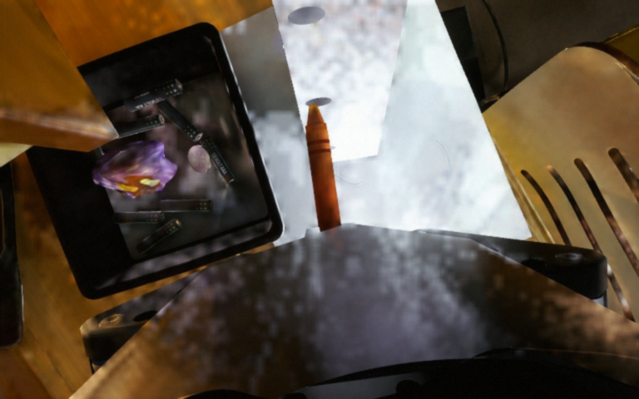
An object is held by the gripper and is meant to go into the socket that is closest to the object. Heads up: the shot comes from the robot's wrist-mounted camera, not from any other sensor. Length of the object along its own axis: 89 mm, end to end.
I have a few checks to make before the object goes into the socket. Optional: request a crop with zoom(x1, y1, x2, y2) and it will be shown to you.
zoom(250, 70, 360, 180)
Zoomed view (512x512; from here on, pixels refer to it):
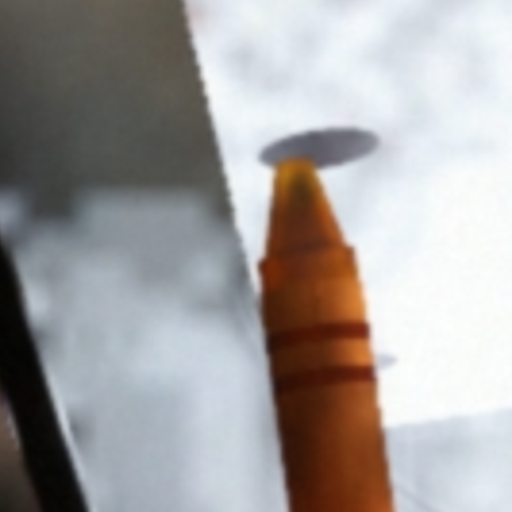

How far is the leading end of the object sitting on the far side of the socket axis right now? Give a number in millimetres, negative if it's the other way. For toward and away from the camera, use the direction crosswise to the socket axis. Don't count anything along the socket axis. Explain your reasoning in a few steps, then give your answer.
Leading end at (293, 161), socket at (319, 149)
Gap along the axis ≈ 3.4 mm
Pushed straight in, it lands at (289, 135)
Its miss has a component of 19.2 px toward the camera
Scale that way ≈ 5.01 px/mm
Offset = 19.2 / 5.01 = 3.8 mm
So: -3.8

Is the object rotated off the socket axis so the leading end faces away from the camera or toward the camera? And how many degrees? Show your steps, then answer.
If it were straight, the object would be seen about 57° from end-on
It's seen about 71° from end-on
Its back end leans 71 - 57 = 14° away from the camera, so its leading end points toward the camera
So: 14 deg toward

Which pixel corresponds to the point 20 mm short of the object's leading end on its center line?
(317, 335)

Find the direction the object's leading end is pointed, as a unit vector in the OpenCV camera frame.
[-0.14, -0.99, 0.07]

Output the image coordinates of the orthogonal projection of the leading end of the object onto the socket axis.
(323, 175)
